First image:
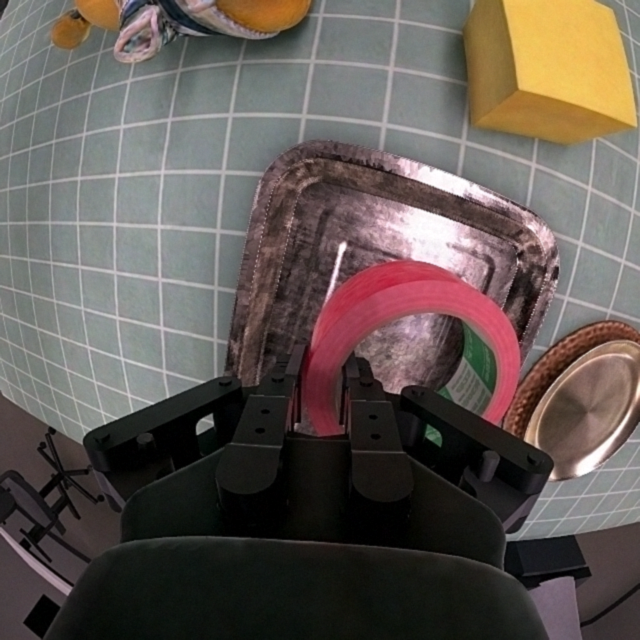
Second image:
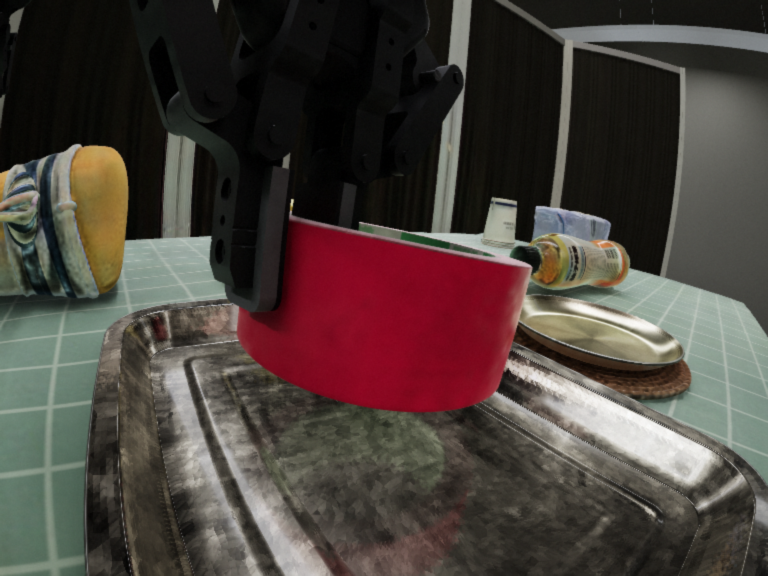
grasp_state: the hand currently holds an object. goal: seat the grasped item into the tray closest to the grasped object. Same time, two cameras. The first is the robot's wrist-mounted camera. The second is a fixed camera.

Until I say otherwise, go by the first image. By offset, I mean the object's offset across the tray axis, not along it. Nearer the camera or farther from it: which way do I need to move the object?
Farther from it.

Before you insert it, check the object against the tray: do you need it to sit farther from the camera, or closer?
Farther

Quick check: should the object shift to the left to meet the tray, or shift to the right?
It should shift to the left.

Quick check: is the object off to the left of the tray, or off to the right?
It's off to the right.

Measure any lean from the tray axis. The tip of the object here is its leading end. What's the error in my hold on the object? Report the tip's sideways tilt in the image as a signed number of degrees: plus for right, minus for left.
-6°

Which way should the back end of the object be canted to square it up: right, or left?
It should be canted left.

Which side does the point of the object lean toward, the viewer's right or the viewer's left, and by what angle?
The viewer's left, 6°

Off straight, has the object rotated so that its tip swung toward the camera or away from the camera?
Toward the camera

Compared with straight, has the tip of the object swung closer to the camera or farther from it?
closer

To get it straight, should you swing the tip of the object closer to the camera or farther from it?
farther
